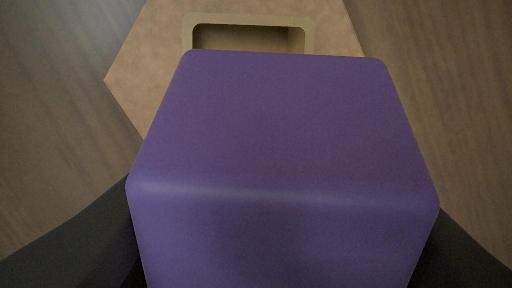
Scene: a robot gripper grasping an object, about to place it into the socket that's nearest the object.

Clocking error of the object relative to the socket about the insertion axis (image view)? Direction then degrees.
CCW 2.5 deg

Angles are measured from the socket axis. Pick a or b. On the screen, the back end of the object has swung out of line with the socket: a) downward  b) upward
a

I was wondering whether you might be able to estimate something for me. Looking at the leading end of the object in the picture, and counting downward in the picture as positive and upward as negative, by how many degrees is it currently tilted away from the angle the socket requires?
-18.0°

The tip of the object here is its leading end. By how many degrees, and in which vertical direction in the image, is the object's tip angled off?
18.0° up

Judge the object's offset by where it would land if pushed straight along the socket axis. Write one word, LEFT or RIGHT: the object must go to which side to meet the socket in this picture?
RIGHT

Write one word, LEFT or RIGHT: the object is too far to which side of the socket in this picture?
LEFT

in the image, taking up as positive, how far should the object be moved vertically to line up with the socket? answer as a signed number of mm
-2.8 mm

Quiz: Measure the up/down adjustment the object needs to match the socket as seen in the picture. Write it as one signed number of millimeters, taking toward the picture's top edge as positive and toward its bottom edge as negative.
-2.8 mm

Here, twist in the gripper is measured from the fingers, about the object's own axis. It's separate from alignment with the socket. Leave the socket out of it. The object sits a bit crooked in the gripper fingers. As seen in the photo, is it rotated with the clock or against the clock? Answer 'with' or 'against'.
against

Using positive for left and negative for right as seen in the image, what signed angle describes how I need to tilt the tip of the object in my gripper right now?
13.8°
